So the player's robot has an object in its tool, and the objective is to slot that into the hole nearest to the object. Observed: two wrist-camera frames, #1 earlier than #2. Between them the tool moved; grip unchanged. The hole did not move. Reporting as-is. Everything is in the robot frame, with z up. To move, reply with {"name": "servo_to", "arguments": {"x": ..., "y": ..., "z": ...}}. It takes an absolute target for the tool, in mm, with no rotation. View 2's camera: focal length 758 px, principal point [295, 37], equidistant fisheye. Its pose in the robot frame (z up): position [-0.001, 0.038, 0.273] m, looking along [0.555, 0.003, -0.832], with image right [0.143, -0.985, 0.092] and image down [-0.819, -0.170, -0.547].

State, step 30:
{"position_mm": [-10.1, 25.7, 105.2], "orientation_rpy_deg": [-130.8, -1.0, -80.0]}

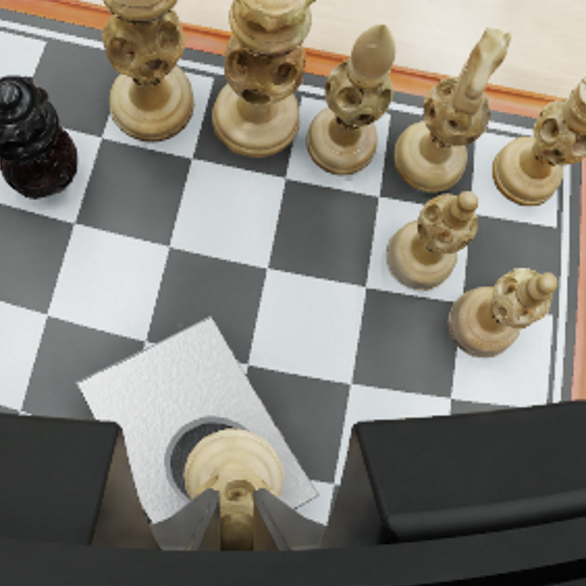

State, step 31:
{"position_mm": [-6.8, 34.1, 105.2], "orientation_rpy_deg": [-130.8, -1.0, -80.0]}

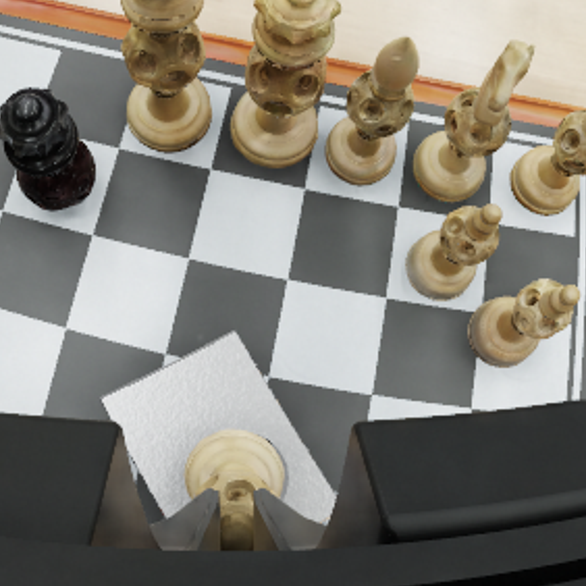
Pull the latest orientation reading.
[-130.8, -1.0, -80.0]
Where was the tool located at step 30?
[-10.1, 25.7, 105.2]
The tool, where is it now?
[-6.8, 34.1, 105.2]
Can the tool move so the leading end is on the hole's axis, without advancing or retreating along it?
{"name": "servo_to", "arguments": {"x": -7.2, "y": 32.2, "z": 105.2}}
